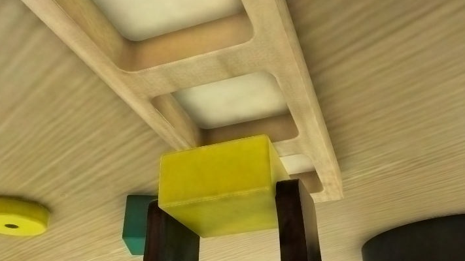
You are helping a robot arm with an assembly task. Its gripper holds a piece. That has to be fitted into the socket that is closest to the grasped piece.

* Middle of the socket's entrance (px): (229, 119)
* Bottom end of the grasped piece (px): (230, 166)
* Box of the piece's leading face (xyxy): [159, 131, 291, 193]
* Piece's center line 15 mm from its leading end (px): (231, 212)
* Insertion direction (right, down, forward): [-0.01, -0.89, 0.45]
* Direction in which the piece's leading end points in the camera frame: [-0.03, -0.89, 0.45]
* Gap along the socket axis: 18.3 mm
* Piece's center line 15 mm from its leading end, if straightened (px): (230, 212)
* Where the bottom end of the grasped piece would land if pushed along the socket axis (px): (230, 117)

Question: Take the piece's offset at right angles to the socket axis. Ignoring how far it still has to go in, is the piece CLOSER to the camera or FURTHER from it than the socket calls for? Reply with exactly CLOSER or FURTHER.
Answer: CLOSER

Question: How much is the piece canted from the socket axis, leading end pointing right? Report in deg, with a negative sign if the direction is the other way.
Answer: -1

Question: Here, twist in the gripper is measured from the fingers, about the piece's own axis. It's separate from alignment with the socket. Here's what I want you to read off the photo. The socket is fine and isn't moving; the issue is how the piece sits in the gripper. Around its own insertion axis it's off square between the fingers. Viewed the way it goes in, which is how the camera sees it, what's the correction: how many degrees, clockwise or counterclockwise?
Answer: 2 degrees counterclockwise

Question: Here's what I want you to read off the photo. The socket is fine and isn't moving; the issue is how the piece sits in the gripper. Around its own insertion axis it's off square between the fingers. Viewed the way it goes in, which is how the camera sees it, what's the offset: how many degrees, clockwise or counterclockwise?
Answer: 2 degrees clockwise

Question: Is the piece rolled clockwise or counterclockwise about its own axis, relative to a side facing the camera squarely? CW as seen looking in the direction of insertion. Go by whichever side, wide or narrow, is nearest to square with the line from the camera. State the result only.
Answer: Counterclockwise

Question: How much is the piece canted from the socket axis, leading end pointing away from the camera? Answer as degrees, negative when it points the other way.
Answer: 0
